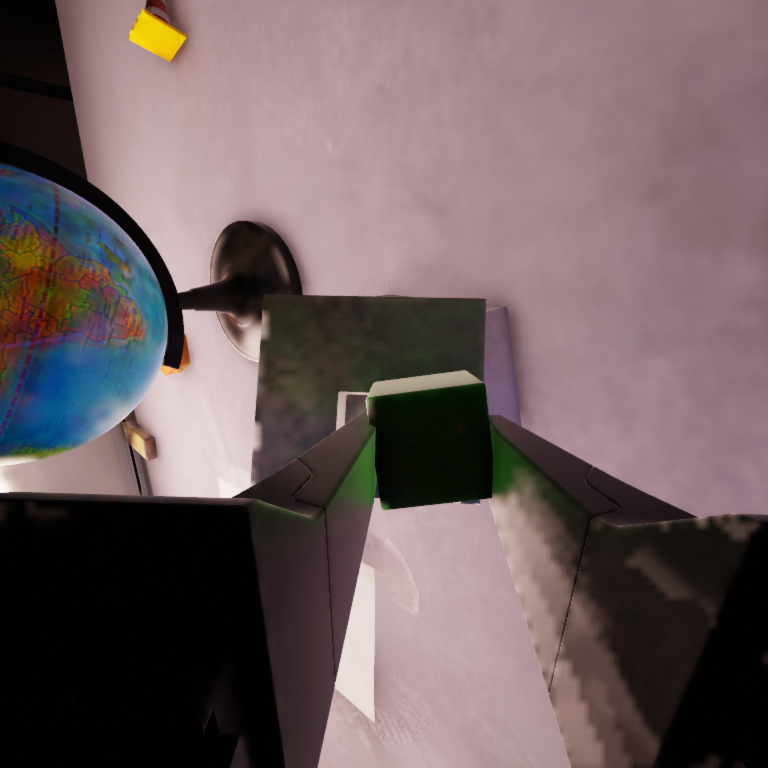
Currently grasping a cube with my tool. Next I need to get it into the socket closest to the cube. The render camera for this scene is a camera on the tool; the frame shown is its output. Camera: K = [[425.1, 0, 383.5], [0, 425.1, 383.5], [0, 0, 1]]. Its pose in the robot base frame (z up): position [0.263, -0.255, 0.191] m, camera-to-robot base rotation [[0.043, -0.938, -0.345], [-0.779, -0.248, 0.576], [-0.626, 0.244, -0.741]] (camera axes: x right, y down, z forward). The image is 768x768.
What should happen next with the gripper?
Swing the cube's tail end 3° to the left and 13° toward the top of the picture, pivoting on its leading end. Turn it 10° clockwise, as seen from its tail end. Shift the cube 18.3 mm to the left and 3.6 mm toward the bottom of the picture. Then push it straight in.

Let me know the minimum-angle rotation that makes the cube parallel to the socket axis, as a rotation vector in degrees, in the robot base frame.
[-4, 10, 8]

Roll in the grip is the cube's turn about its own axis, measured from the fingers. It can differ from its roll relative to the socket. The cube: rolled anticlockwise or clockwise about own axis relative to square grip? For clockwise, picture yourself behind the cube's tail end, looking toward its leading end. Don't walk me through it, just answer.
Anticlockwise

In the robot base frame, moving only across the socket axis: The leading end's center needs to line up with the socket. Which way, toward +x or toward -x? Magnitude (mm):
-x, 4.8 mm

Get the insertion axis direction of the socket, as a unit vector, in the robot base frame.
[-0.42, 0.48, -0.77]

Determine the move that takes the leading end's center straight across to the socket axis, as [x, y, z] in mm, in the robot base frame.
[-4.8, 14.1, 11.3]

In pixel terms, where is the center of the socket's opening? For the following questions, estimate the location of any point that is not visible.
[374, 431]

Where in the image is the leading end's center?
[425, 421]

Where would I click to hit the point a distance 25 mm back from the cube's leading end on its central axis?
[431, 446]

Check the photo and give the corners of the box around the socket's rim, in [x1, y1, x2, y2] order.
[333, 391, 414, 472]

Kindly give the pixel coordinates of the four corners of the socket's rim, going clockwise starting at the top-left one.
[338, 391], [414, 394], [411, 472], [333, 468]

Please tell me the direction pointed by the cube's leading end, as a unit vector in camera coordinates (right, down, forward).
[0.04, -0.14, 0.99]

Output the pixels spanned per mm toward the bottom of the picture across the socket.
2.8

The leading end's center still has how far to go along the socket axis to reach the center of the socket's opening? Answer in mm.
Unclear from nearly end-on: roughly 23 to 39 mm. A side view would help.

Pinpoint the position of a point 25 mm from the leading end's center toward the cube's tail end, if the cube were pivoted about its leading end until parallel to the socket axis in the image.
[425, 422]

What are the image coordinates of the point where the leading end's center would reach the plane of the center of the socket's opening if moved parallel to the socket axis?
[425, 421]
